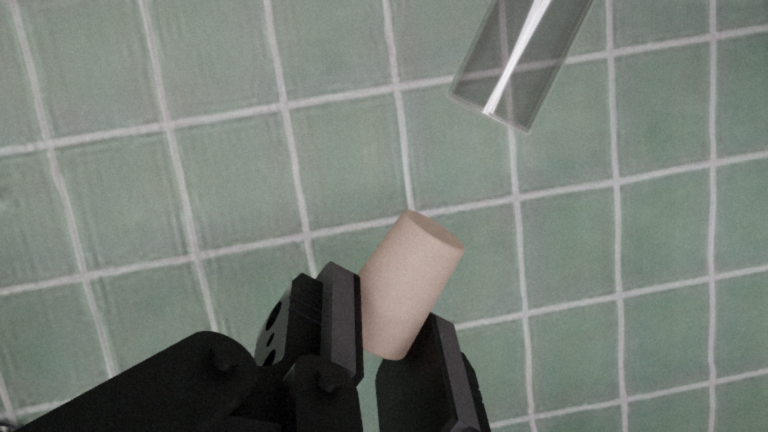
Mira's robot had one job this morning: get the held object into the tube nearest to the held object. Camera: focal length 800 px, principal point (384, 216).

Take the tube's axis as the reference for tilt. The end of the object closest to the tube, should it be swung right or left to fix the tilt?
It should be swung left.
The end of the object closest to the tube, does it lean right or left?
It leans right.
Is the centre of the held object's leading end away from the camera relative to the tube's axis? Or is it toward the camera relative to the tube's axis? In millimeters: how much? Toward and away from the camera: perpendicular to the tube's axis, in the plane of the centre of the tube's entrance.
Hard to tell from this view: somewhere between 20.0 mm toward and 2.0 mm away. I'd look again from closer, or from another side.
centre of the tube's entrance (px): (486, 116)
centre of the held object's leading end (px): (435, 228)
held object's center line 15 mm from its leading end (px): (397, 286)
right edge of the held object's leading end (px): (466, 248)
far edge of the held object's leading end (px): (438, 222)
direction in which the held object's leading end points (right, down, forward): [0.52, -0.83, -0.21]
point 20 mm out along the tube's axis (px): (445, 201)
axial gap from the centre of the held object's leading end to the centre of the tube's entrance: 25.5 mm
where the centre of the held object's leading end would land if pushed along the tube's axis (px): (488, 118)
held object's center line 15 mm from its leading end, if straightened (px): (405, 290)
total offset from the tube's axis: 4.5 mm
